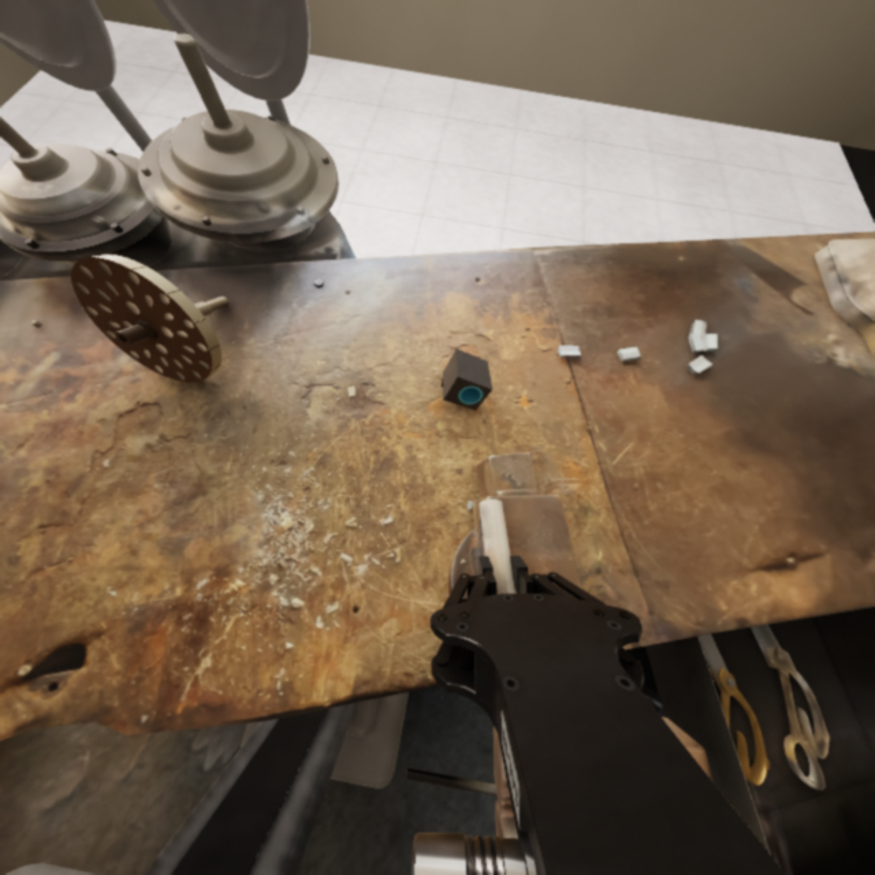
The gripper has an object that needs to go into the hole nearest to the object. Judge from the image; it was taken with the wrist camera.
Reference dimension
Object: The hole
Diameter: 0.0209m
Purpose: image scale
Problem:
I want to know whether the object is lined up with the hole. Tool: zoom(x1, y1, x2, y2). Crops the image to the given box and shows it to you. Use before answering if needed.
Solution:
zoom(320, 320, 630, 630)
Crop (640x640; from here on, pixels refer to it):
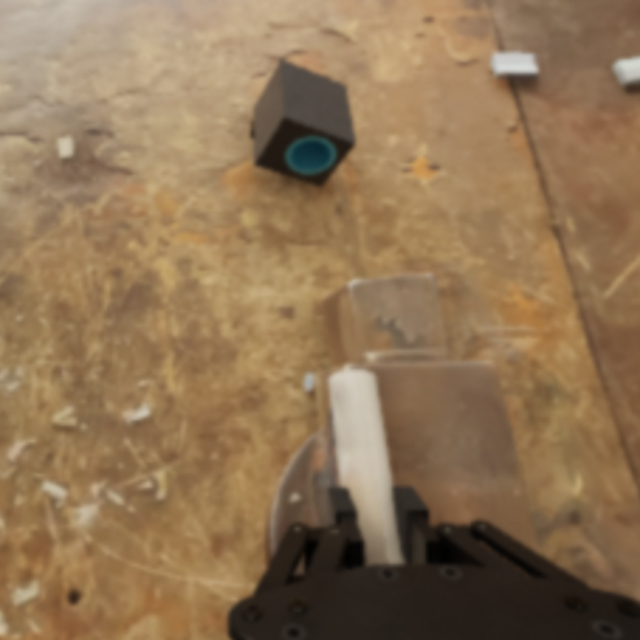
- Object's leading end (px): (351, 377)
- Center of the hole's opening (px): (310, 155)
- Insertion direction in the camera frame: [0.01, -0.78, 0.62]
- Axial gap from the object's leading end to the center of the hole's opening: 115.8 mm
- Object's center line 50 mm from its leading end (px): (370, 520)
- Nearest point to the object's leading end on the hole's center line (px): (331, 364)
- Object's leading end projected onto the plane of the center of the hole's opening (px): (326, 171)

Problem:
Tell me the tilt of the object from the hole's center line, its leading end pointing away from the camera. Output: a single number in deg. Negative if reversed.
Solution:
-4.9
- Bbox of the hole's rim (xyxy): [290, 140, 331, 170]

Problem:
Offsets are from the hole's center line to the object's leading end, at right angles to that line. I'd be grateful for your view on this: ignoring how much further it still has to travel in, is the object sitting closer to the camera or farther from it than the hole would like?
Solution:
farther

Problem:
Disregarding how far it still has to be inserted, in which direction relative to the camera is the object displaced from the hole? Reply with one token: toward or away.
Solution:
away
